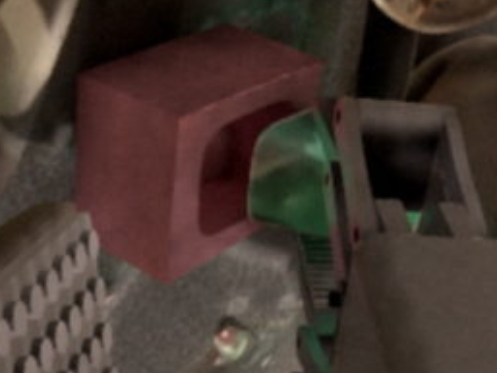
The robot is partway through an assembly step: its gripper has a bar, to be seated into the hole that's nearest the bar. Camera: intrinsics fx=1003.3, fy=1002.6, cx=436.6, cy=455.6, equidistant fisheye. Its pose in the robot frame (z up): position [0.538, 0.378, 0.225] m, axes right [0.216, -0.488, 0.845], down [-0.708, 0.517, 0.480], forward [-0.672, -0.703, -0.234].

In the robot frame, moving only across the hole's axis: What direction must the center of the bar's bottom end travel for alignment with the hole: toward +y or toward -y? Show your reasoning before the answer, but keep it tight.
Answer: Move toward the bottom of the picture ≈ 8.6 mm, along [-0.84, 0.54, 0.00]
Move further from the camera ≈ -16.0 mm, along [-0.54, -0.84, 0.00]
y: 8.6 × 0.54 + -16.0 × -0.84 = 18.1 mm
Final answer: +y

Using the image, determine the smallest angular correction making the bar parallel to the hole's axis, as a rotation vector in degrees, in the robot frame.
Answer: [3, 0, 0]

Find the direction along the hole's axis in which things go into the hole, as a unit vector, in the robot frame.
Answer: [0.00, 0.00, -1.00]

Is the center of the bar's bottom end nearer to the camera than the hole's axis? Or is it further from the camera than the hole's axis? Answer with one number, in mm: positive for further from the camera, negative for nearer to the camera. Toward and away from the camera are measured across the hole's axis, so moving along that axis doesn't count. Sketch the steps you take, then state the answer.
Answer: Leading end at (292, 162), hole at (247, 168)
Gap along the axis ≈ 6.4 mm
Pushed straight in, it lands at (278, 155)
Its miss has a component of 22.8 px further from the camera
Scale that way ≈ 1.42 px/mm
Offset = 22.8 / 1.42 = 16.1 mm
Final answer: 16.1

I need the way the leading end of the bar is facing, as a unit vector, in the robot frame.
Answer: [0.00, -0.05, -1.00]

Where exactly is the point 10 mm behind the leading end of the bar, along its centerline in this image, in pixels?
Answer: (314, 173)

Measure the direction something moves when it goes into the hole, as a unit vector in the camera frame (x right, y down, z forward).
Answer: [-0.85, -0.48, 0.23]

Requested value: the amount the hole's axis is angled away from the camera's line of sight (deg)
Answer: 59°

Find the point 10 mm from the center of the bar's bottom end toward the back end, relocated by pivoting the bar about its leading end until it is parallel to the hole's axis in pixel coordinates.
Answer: (315, 172)

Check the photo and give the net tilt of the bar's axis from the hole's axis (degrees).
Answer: 3°
